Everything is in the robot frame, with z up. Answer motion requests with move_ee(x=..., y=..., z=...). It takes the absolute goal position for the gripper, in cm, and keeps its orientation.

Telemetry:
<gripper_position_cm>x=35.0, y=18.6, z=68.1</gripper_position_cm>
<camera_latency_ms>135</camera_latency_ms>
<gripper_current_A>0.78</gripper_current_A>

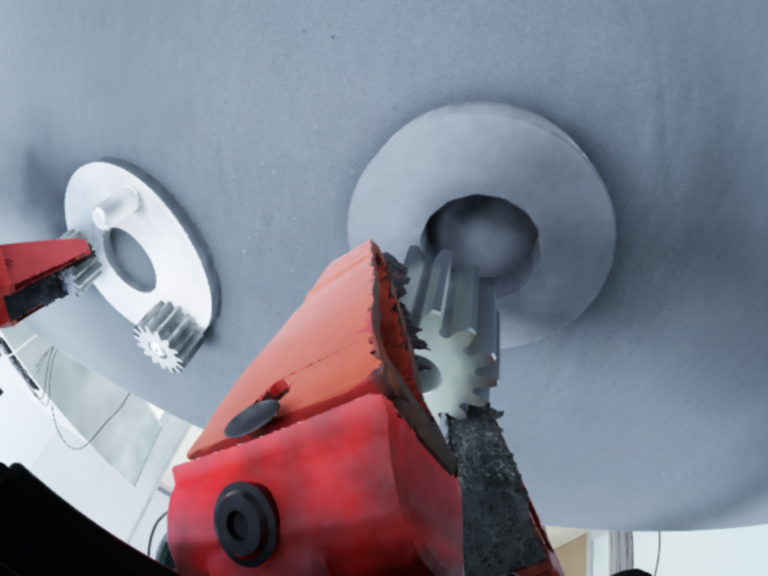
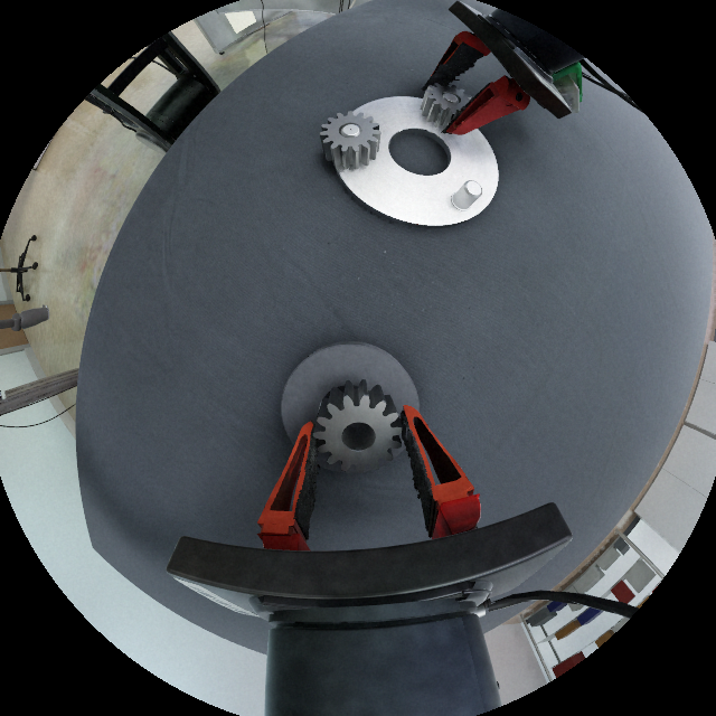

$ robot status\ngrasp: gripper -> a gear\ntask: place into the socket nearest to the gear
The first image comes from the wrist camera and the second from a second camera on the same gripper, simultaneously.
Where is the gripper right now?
x=35.0, y=18.6, z=68.1
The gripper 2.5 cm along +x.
move_ee(x=37.5, y=18.6, z=68.1)
